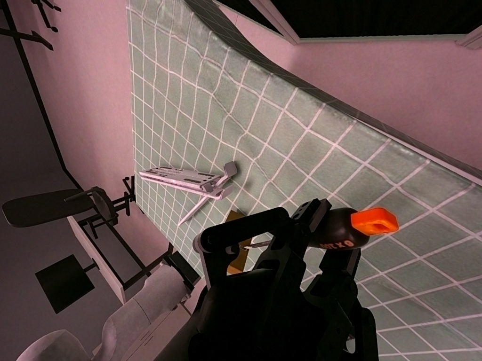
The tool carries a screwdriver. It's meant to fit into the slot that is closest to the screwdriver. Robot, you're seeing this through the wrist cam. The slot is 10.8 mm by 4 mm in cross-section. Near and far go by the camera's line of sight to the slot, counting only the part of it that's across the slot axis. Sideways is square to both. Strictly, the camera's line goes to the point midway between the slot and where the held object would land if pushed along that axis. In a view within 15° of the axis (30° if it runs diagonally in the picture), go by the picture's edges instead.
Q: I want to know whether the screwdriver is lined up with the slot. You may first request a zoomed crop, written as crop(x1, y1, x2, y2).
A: crop(190, 170, 290, 270)
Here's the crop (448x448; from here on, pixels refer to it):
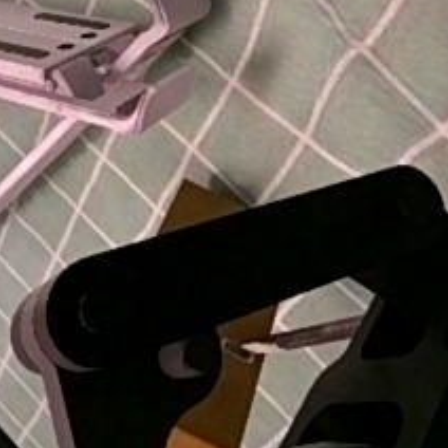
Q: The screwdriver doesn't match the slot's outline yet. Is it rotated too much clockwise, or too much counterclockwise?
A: It's rotated too much counterclockwise.
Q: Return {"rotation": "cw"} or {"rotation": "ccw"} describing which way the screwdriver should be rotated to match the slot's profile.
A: {"rotation": "cw"}
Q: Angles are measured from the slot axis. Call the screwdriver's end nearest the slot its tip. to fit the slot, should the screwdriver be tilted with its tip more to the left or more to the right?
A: right
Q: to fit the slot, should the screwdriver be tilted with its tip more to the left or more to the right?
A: right
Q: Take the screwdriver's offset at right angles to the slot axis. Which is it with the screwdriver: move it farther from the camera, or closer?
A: Move it farther from the camera, 1.8 mm.
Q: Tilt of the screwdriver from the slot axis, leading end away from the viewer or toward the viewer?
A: away
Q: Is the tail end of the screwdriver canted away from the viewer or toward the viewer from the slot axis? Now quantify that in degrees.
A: toward, 15 degrees
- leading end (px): (248, 348)
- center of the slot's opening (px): (237, 350)
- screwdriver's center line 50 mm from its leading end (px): (322, 333)
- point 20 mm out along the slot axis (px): (257, 321)
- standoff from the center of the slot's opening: 7.6 mm
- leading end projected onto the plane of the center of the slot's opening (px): (241, 359)
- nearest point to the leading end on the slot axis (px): (245, 340)
